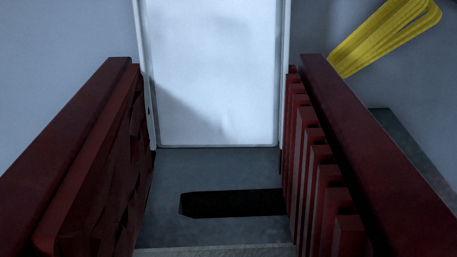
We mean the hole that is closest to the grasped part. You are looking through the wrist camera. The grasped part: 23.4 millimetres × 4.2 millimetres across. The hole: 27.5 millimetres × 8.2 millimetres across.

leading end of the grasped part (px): (217, 147)
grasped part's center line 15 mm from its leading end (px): (214, 66)
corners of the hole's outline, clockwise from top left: (180, 192), (320, 186), (329, 213), (177, 219)
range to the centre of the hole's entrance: 8.4 cm
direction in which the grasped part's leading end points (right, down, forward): [0.03, 0.89, 0.46]
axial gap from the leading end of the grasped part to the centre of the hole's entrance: 12.2 mm
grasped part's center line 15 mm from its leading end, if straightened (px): (213, 66)
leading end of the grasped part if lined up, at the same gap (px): (251, 146)
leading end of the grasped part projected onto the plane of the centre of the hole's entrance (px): (220, 203)
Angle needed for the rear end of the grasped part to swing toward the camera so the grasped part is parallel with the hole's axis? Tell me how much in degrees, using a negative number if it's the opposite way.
1
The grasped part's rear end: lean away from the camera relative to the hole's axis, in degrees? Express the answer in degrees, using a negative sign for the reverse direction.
1
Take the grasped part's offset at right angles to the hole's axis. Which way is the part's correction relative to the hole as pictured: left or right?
Right
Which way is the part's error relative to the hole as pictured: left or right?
Left
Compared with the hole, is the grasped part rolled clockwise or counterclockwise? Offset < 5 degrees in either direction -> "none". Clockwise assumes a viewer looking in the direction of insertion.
none
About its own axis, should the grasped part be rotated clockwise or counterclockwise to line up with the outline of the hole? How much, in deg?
2 degrees counterclockwise
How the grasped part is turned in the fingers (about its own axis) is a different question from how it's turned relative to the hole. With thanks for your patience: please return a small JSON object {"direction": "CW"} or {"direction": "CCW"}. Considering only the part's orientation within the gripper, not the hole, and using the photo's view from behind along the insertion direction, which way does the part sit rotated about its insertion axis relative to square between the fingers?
{"direction": "CW"}
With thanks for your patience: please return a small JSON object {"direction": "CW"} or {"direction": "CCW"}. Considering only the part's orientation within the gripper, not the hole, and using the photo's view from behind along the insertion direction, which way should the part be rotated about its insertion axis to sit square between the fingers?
{"direction": "CCW"}
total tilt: 1 degree
